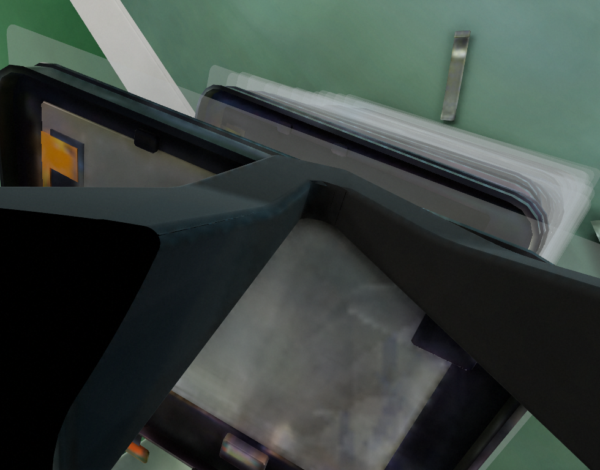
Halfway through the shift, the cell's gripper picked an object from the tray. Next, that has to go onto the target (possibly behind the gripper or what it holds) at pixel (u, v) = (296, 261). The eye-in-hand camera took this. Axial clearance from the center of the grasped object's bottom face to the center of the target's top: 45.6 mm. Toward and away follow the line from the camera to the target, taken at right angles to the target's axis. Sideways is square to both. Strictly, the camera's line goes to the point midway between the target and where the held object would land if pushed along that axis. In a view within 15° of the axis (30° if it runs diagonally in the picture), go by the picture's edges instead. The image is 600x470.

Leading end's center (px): (217, 321)

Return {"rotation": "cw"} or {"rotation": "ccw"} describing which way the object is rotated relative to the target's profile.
{"rotation": "cw"}

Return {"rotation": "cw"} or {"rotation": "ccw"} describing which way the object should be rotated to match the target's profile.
{"rotation": "ccw"}

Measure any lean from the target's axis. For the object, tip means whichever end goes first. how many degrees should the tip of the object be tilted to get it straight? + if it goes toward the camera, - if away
+5°

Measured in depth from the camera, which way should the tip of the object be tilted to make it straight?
Toward the camera

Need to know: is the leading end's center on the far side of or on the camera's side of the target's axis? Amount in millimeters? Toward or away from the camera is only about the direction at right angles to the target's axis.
Camera's side, 5.3 mm

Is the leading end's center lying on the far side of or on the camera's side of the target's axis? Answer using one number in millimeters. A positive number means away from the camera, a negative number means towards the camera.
-5.3
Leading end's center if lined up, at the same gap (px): (195, 304)

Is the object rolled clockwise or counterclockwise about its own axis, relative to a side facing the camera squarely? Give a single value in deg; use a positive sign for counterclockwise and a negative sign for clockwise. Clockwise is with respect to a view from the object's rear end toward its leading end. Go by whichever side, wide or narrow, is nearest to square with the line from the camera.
24

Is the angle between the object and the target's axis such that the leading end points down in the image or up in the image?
Up

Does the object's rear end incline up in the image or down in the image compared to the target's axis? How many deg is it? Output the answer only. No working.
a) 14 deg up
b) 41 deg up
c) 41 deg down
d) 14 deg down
d
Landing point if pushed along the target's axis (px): (316, 272)
